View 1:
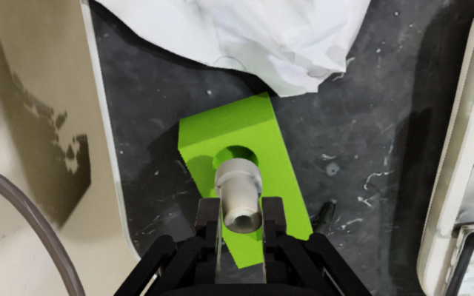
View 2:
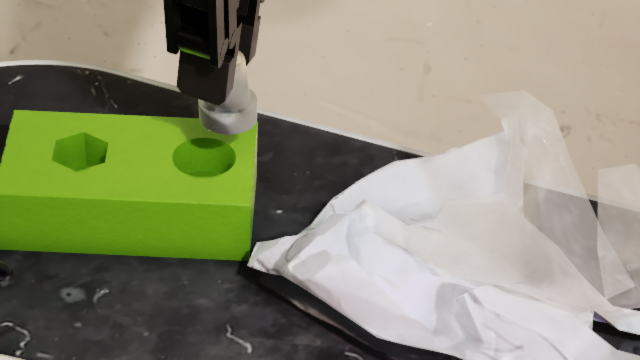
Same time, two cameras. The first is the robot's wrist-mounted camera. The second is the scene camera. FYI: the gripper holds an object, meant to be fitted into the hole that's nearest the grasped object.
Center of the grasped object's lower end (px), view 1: (238, 176)
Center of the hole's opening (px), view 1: (235, 164)
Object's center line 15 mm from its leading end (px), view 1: (237, 199)
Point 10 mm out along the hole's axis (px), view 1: (236, 177)
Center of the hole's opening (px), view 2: (204, 157)
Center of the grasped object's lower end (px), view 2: (228, 118)
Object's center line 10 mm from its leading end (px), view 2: (228, 95)
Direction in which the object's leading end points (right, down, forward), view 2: [-0.05, 0.80, 0.60]
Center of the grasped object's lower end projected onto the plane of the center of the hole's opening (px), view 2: (227, 163)
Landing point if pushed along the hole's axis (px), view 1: (235, 149)

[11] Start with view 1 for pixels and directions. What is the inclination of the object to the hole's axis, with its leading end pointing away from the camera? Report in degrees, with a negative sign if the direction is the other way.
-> -1

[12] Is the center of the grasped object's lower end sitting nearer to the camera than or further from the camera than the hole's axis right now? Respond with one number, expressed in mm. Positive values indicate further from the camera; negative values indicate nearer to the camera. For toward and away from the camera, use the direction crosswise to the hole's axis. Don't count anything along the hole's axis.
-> -9.3

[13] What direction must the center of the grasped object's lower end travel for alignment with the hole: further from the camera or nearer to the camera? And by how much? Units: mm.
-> 9.3 mm further

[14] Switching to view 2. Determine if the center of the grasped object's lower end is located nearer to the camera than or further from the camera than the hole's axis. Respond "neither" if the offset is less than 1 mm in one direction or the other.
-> Nearer

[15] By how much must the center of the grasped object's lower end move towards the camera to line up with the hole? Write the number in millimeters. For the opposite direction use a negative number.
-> -3.5
